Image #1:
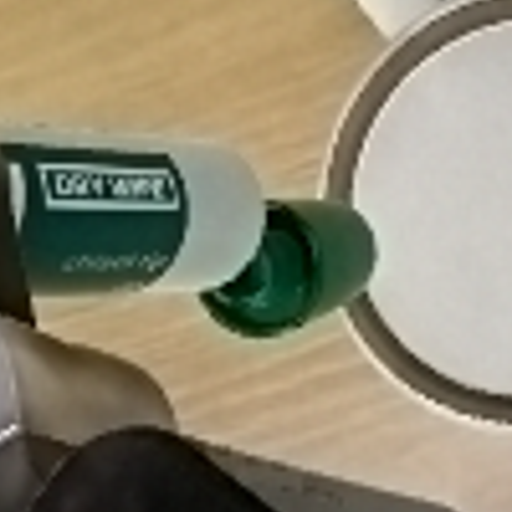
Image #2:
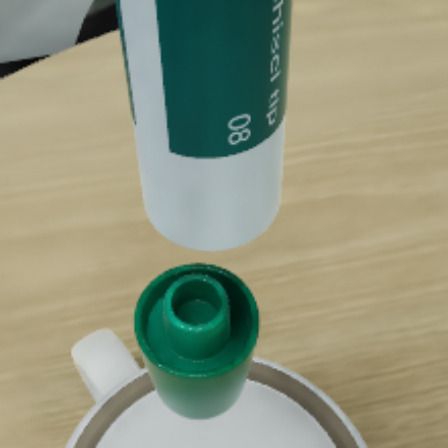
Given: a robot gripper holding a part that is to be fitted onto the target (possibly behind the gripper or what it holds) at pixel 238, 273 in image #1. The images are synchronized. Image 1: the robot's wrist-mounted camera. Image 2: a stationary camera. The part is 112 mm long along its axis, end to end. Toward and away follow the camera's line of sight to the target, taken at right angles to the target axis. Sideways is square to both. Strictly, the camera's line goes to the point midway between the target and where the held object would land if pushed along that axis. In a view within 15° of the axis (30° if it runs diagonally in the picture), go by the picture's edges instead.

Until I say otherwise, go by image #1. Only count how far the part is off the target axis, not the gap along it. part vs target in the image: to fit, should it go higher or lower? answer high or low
low
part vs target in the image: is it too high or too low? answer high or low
high
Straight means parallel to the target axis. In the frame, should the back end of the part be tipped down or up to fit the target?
down
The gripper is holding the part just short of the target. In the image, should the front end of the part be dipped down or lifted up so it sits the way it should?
up
